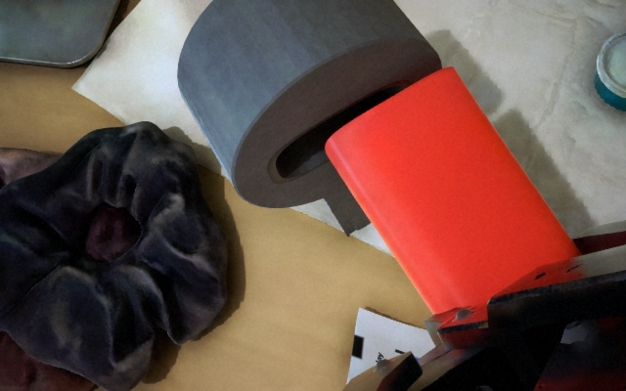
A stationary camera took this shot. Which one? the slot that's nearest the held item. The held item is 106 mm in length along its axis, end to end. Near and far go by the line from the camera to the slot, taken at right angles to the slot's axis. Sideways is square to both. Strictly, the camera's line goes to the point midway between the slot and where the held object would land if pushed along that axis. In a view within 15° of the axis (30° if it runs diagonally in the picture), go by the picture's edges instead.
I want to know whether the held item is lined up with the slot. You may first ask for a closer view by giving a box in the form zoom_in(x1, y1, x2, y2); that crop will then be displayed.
zoom_in(246, 0, 626, 380)
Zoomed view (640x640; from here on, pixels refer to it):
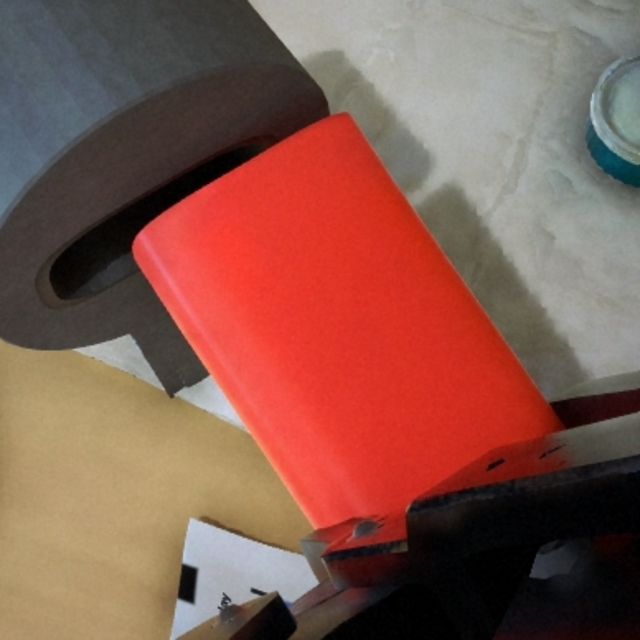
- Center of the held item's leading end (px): [241, 186]
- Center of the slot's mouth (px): [160, 223]
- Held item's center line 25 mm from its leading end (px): [323, 308]
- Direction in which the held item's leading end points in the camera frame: [-0.48, -0.81, 0.34]
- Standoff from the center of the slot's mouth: 0.5 cm
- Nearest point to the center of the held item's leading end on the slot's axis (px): [174, 242]
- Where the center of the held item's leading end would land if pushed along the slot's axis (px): [226, 167]

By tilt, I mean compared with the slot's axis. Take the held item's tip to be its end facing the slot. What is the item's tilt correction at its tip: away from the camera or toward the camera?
The tip needs 6° away from the camera.

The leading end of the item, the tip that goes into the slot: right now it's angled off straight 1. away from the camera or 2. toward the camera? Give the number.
2

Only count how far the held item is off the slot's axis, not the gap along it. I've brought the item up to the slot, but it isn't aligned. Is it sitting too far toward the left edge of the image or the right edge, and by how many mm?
The right edge, 14 mm

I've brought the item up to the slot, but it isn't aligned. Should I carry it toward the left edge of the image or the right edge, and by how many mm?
The left edge, 14 mm

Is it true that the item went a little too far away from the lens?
No

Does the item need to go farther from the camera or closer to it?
Farther from the camera, by 2 mm.

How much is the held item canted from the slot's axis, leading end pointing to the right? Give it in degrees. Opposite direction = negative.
2

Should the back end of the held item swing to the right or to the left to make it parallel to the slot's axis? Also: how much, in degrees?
2° right
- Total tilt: 6°
